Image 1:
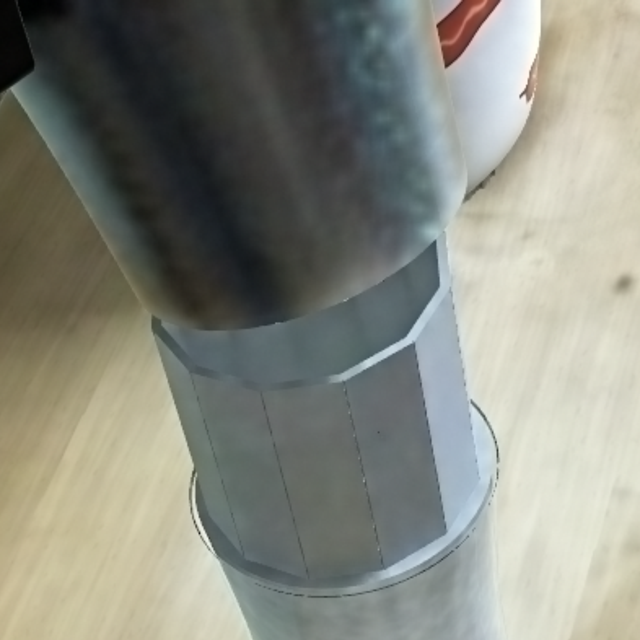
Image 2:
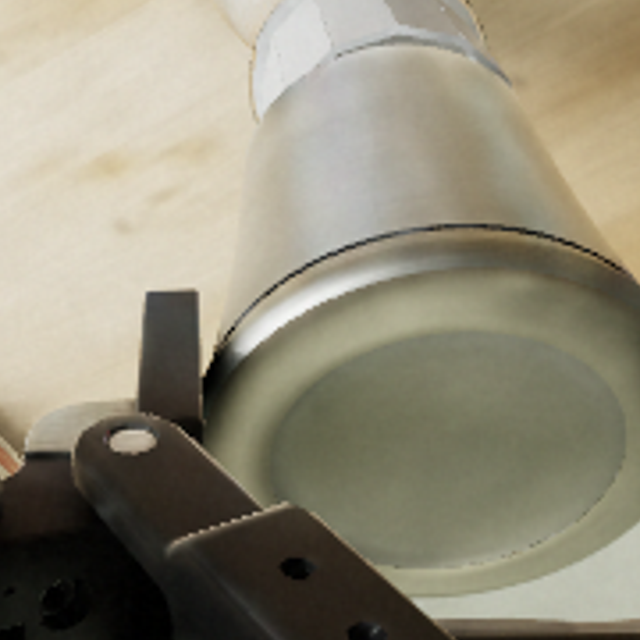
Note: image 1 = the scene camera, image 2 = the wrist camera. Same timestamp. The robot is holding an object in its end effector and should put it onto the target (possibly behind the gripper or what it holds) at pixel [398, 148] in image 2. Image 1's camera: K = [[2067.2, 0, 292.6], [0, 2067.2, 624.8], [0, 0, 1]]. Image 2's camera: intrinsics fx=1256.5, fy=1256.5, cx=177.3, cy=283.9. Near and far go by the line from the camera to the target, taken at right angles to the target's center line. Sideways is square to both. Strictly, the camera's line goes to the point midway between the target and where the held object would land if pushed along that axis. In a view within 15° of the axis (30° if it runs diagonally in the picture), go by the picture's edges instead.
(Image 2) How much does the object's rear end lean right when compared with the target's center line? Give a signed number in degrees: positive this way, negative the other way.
-6
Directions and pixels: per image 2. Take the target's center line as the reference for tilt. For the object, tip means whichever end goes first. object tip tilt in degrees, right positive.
6
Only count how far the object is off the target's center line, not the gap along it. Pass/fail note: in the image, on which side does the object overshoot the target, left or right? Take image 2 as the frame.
Left
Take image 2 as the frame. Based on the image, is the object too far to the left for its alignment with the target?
Yes
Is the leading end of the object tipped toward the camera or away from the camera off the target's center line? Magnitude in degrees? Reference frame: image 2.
Toward, 13°
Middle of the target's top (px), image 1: [298, 280]
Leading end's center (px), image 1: [297, 224]
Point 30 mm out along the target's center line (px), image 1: [258, 104]
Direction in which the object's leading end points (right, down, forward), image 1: [0.33, 0.72, 0.61]
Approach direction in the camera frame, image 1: [0.17, 0.61, 0.78]
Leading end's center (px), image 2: [387, 171]
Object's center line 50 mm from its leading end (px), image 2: [430, 387]
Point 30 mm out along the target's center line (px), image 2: [428, 218]
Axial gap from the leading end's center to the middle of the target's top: 7.3 mm
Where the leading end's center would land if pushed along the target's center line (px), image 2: [381, 156]
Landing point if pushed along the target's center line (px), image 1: [306, 264]
